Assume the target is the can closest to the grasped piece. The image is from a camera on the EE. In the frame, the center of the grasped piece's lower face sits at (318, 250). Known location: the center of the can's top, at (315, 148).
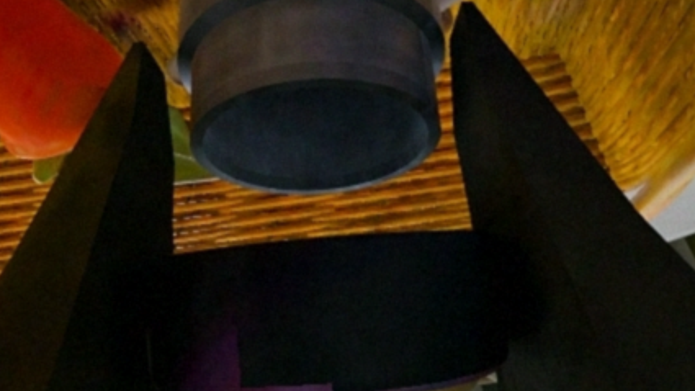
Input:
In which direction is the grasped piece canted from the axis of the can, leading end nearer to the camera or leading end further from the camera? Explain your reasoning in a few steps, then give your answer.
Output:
If it were straight, the grasped piece would be seen about 74° from end-on
It's seen about 87° from end-on
Its tail end leans 87 - 74 = 13° further from the camera, so its leading end points nearer to the camera
Answer: Nearer
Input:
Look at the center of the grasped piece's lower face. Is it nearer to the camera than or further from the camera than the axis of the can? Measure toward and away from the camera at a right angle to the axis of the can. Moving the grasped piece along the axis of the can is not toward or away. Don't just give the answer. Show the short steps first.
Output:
Leading end at (318, 250), can at (315, 148)
Gap along the axis ≈ 18.2 mm
Pushed straight on, it lands at (312, 138)
Its miss has a component of 10.3 px nearer to the camera
Scale that way ≈ 2.88 px/mm
Offset = 10.3 / 2.88 = 3.6 mm
Answer: Nearer
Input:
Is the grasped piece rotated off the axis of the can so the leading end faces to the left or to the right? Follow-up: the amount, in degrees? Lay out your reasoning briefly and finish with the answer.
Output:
Leading end at (318, 250)
10 mm back along its center line: (324, 319)
If it were straight, that would be at (321, 319)
The difference has a component of 2.4 px to the right
At about 7.06 px/mm, that's 2.4 / 7.06 = 0.3 mm
Its tail end leans asin(0.3 / 10) = 2° that way, so its leading end points to the left
Answer: 2 degrees left
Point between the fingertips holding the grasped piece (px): (300, 33)
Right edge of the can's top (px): (440, 141)
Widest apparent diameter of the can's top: 254 px
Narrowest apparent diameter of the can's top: 115 px
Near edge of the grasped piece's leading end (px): (318, 236)
